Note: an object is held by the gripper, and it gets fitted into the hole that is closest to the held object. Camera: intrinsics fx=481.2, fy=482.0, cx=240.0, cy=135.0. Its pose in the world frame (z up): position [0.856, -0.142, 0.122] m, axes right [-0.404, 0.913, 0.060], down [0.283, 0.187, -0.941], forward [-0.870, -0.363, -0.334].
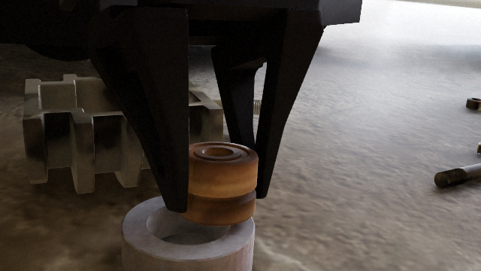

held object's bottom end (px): (215, 210)
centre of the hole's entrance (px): (189, 222)
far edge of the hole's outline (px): (190, 202)
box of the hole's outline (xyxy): [146, 202, 230, 244]
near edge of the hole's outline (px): (187, 245)
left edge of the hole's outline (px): (146, 220)
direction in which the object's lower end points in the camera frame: [-0.05, 0.97, 0.26]
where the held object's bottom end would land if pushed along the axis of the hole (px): (215, 216)
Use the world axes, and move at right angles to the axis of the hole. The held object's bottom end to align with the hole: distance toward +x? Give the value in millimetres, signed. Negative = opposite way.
9.9
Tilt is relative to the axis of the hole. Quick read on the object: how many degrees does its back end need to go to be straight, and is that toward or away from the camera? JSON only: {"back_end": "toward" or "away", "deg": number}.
{"back_end": "toward", "deg": 5}
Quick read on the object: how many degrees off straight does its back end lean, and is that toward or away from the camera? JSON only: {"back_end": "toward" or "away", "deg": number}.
{"back_end": "away", "deg": 5}
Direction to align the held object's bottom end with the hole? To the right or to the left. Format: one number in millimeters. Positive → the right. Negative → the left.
-11.0
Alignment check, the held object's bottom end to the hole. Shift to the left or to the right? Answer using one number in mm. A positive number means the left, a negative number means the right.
11.0
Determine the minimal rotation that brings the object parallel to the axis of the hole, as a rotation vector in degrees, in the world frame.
[-2, 4, 0]
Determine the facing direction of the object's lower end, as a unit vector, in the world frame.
[0.07, 0.04, -1.00]
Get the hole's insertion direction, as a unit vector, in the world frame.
[0.00, 0.00, -1.00]
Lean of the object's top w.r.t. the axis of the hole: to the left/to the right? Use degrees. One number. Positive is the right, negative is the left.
0
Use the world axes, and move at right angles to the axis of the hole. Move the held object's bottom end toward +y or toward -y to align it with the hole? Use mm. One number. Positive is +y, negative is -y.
-7.3
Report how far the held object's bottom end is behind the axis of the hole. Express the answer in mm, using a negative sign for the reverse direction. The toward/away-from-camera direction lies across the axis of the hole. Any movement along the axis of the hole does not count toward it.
5.5
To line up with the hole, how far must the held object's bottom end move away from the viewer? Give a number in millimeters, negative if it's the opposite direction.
-5.5
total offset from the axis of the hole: 12.3 mm
